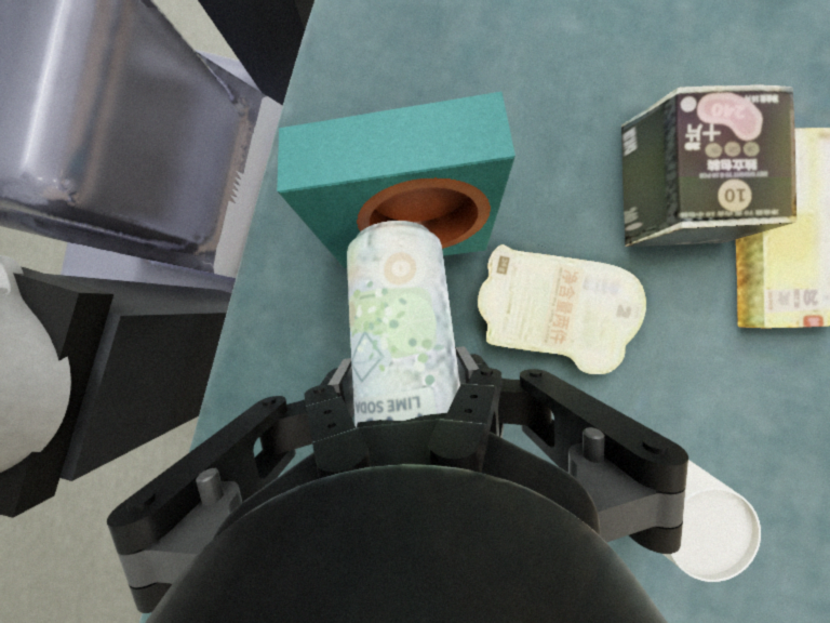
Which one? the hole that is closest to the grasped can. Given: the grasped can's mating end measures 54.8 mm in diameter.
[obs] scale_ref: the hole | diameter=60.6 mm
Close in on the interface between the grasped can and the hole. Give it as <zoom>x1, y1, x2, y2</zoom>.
<zoom>190, 120, 510, 440</zoom>
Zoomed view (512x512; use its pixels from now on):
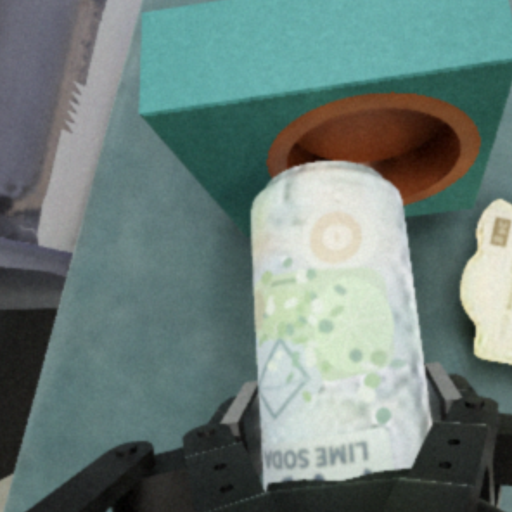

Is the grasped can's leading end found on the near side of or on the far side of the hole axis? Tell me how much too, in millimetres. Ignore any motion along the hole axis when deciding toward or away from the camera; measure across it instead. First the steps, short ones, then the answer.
Leading end at (325, 191), hole at (373, 164)
Gap along the axis ≈ 3.7 mm
Pushed straight in, it lands at (325, 182)
Its miss has a component of 13.2 px to the far side
Scale that way ≈ 1.45 px/mm
Offset = 13.2 / 1.45 = 9.1 mm
Answer: 9.1 mm to the far side

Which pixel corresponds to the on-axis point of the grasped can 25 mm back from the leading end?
(331, 255)

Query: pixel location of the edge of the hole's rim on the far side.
(373, 204)

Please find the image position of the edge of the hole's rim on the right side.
(459, 156)

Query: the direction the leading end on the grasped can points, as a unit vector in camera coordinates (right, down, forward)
[-0.10, -0.97, 0.24]

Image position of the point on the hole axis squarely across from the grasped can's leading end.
(374, 174)
